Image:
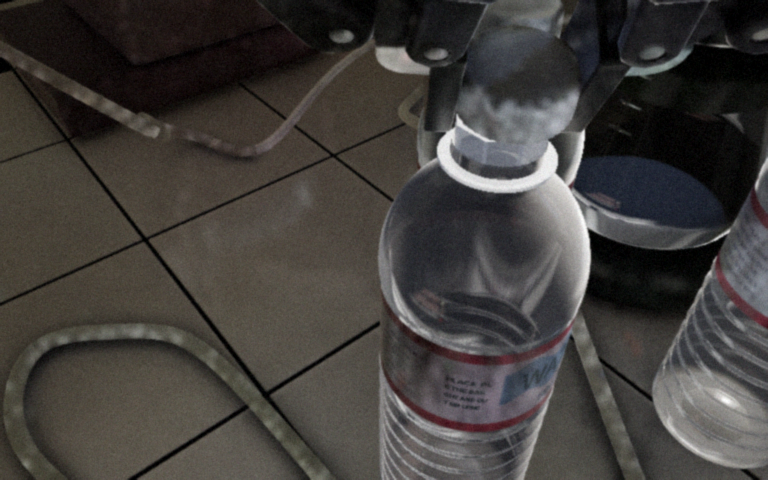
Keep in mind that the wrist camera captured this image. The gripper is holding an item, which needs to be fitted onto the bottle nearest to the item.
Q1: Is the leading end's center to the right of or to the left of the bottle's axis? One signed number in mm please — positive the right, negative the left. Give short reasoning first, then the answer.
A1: Leading end at (512, 99), bottle at (502, 117)
Gap along the axis ≈ 6.3 mm
Pushed straight on, it lands at (508, 122)
Its miss has a component of 7.0 px to the right
Scale that way ≈ 4.01 px/mm
Offset = 7.0 / 4.01 = 1.7 mm
Final answer: 1.7

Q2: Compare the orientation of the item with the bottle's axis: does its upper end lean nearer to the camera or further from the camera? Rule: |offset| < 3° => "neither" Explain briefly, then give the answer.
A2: Leading end at (512, 99)
10 mm back along its center line: (519, 68)
If it were straight, that would be at (518, 61)
The difference has a component of 4.8 px nearer to the camera
At about 1.98 px/mm, that's 4.8 / 1.98 = 2.4 mm
Its upper end leans asin(2.4 / 10) = 14° that way, so its leading end points further from the camera
Final answer: Nearer

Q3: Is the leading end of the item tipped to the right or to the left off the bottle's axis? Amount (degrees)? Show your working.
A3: Leading end at (512, 99)
10 mm back along its center line: (519, 68)
If it were straight, that would be at (518, 61)
The difference has a component of 2.4 px to the right
At about 4.38 px/mm, that's 2.4 / 4.38 = 0.5 mm
Its upper end leans asin(0.5 / 10) = 3° that way, so its leading end points to the left
Final answer: Left, 3°

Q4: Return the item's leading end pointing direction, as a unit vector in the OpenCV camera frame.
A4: [0.00, 0.54, 0.84]

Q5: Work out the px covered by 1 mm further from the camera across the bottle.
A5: 2.1

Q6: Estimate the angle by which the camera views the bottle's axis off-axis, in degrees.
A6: 59°
